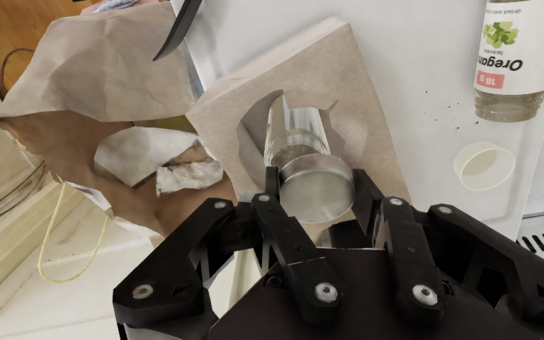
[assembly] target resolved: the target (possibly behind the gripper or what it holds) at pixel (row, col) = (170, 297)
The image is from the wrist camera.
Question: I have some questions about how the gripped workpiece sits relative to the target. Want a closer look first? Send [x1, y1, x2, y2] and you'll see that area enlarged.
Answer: [250, 110, 410, 270]
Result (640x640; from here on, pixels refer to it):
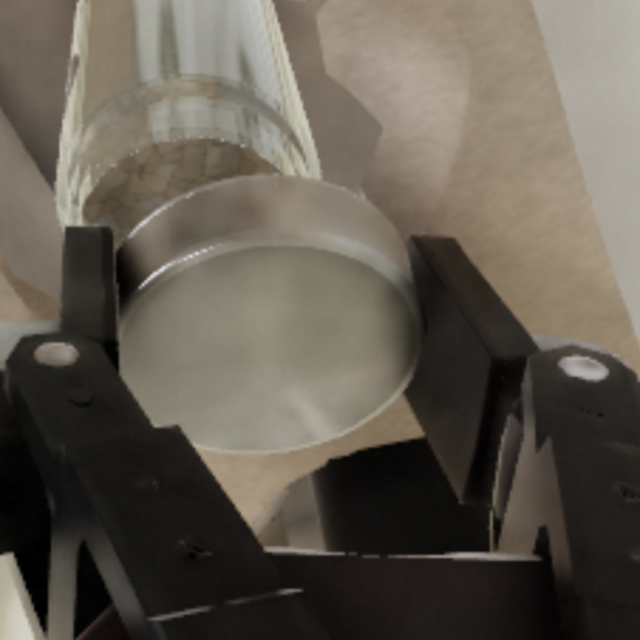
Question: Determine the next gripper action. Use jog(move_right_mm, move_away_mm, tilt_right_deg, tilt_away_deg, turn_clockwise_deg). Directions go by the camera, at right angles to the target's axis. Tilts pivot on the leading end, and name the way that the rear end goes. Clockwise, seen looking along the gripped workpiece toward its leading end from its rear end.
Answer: jog(-8.5, -4.4, -1, -9, 0)
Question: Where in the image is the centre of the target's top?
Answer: (191, 241)
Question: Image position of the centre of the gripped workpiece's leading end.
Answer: (255, 292)
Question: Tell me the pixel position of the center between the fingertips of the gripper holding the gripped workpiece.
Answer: (251, 287)
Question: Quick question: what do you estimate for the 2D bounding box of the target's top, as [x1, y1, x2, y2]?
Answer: [64, 127, 319, 343]
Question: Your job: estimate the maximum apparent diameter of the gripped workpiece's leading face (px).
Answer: 307
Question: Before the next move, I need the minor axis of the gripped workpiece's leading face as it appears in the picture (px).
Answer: 219
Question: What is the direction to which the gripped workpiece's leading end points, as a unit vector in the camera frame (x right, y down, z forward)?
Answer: [-0.01, -0.66, 0.76]
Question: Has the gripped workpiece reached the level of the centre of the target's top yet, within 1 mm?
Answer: no
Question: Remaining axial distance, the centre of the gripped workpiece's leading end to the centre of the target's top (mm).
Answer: 9.0 mm
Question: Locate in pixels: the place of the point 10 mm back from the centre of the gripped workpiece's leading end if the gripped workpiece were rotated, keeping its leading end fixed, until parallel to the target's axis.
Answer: (262, 333)
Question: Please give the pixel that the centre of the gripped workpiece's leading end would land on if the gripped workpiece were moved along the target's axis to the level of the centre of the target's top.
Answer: (249, 259)
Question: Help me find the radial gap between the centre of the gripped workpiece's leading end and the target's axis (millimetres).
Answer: 9.6
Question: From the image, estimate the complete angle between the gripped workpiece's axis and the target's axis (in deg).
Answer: 9
